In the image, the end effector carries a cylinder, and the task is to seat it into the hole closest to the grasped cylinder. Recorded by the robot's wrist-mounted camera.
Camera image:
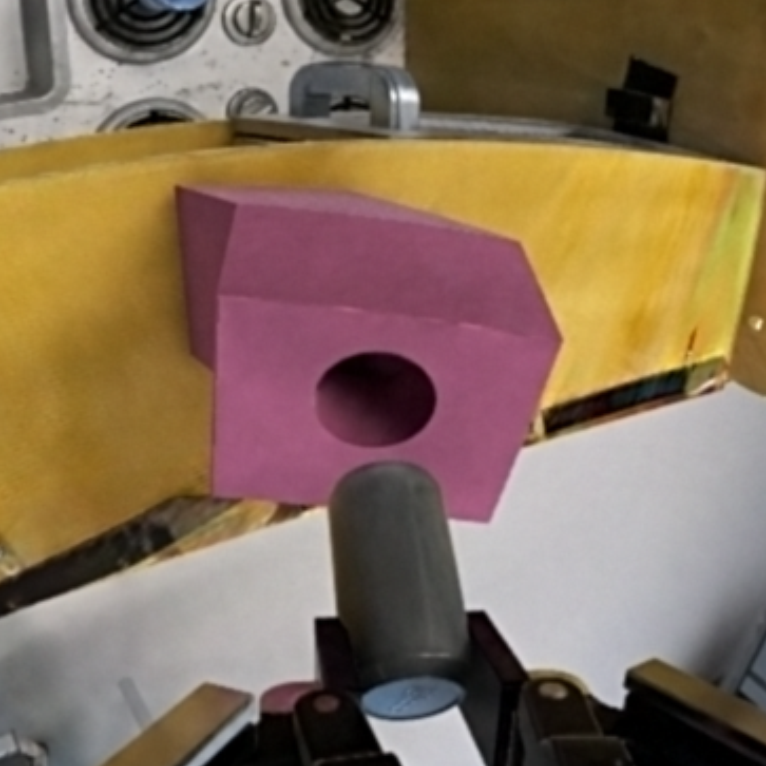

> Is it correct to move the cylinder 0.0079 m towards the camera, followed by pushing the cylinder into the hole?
Not yet. Tilt the cylinder's rear end 4 degrees left and 6 degrees towards the camera, pivoting on its leading end. Then make that move, and push it straight in.
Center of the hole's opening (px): (375, 402)
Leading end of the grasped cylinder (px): (384, 496)
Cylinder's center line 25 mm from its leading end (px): (396, 581)
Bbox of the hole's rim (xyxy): [313, 351, 436, 447]
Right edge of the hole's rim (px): (436, 398)
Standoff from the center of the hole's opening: 0.0272 m
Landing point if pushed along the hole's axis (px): (379, 424)
